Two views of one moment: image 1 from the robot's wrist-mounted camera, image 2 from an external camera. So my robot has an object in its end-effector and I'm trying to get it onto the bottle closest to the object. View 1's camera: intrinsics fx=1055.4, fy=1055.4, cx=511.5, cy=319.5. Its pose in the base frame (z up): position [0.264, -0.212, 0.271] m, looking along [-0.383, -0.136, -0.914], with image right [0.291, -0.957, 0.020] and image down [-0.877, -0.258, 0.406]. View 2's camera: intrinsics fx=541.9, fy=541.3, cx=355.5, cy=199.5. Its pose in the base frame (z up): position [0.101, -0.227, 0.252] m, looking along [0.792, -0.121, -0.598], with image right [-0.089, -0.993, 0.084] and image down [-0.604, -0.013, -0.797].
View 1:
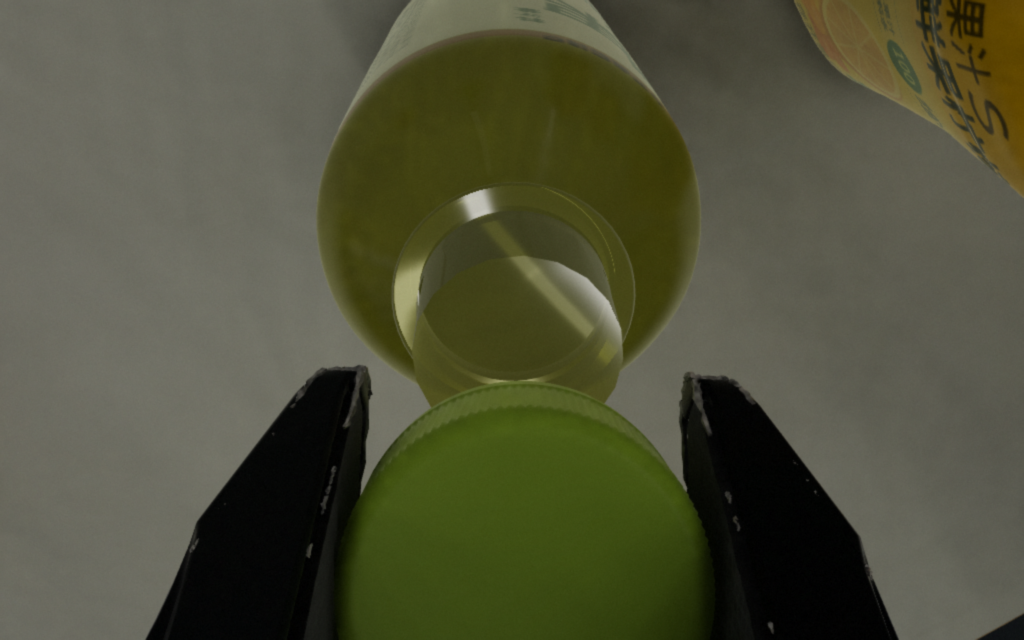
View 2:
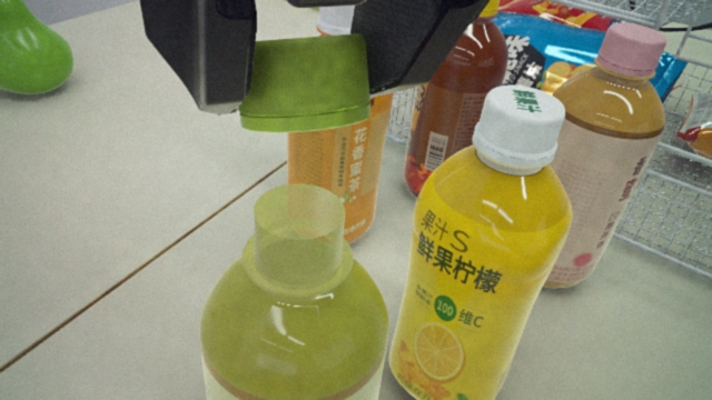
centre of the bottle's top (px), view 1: (518, 355)
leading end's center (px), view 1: (521, 540)
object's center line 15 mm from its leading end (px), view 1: (524, 589)
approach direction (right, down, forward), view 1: [-0.02, -0.41, 0.91]
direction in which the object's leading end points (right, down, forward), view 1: [-0.01, -0.04, 1.00]
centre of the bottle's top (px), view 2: (299, 209)
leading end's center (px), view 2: (306, 121)
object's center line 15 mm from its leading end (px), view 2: (300, 53)
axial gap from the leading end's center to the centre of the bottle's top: 29.1 mm
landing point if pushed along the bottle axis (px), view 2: (303, 220)
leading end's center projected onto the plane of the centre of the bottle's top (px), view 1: (514, 391)

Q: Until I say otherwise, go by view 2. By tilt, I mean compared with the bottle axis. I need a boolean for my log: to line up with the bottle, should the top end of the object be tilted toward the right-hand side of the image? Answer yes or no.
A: yes

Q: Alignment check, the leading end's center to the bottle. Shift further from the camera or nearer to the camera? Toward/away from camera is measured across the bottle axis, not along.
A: further

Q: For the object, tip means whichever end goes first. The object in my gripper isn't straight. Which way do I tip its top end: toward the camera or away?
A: Toward the camera.

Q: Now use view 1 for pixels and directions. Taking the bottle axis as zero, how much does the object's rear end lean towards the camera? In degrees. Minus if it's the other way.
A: 22

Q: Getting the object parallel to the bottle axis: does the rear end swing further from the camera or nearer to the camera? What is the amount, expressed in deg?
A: further, 22°
